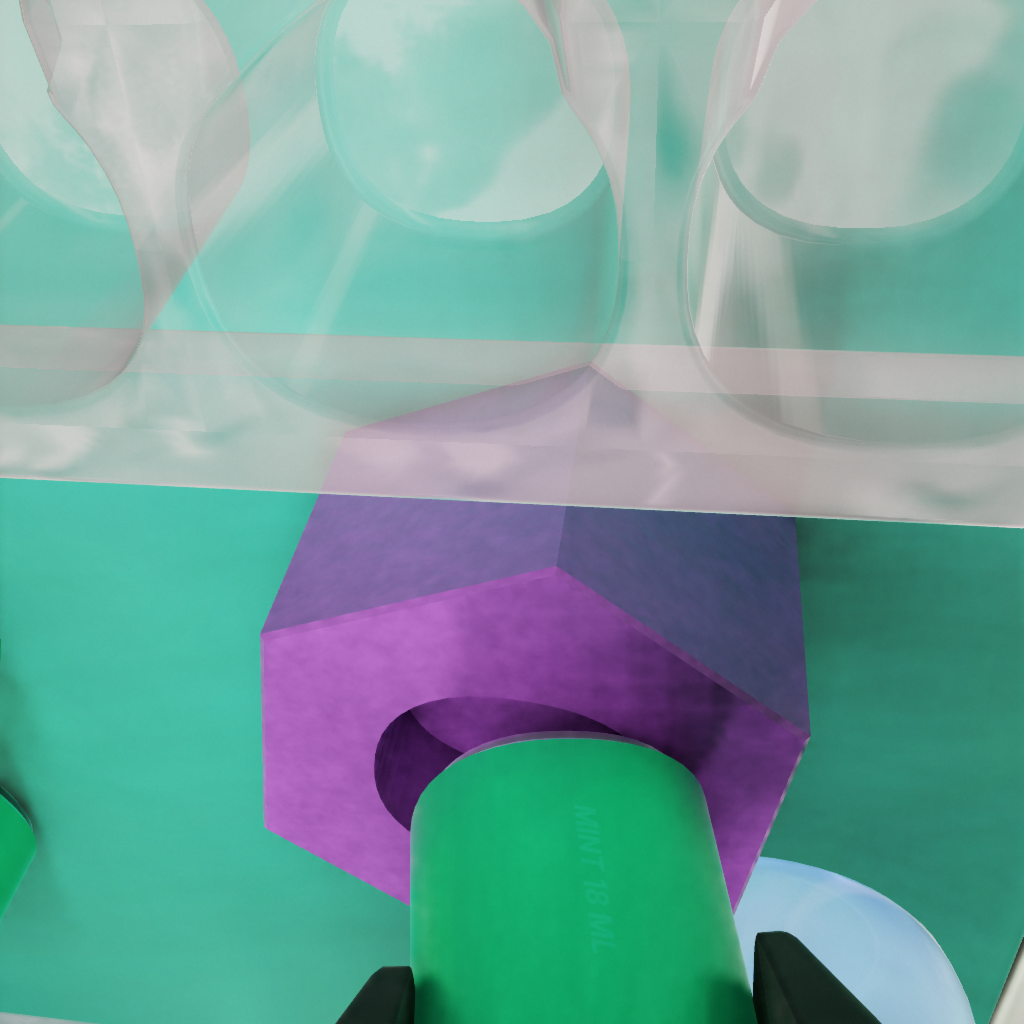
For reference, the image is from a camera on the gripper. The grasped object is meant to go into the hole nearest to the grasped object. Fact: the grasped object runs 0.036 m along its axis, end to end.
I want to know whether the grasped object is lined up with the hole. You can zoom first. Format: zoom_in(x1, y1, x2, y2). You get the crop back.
zoom_in(250, 404, 870, 1024)
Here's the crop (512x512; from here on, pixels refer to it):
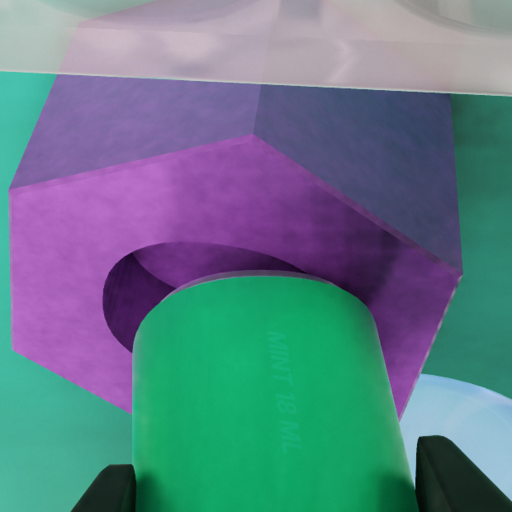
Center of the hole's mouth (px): [217, 317]
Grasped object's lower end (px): [251, 323]
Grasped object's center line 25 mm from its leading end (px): [272, 506]
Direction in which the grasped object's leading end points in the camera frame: [-0.06, -0.62, 0.78]
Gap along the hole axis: 3.5 mm
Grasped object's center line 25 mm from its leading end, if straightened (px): [226, 506]
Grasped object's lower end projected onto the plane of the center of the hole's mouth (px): [254, 302]
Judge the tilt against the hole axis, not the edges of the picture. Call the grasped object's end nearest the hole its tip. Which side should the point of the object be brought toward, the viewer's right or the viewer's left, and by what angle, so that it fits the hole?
The viewer's right, 11°
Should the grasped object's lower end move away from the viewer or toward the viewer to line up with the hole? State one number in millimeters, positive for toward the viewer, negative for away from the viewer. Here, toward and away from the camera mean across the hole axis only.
-4.4
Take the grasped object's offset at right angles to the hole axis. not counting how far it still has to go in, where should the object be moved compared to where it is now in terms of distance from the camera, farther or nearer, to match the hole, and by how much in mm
farther, 4.4 mm
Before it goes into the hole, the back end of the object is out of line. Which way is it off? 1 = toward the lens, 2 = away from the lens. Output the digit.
1
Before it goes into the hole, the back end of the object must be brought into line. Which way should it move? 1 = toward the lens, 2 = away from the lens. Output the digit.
2
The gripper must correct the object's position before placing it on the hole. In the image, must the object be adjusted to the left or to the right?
To the left
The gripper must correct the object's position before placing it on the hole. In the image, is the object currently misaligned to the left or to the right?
To the right
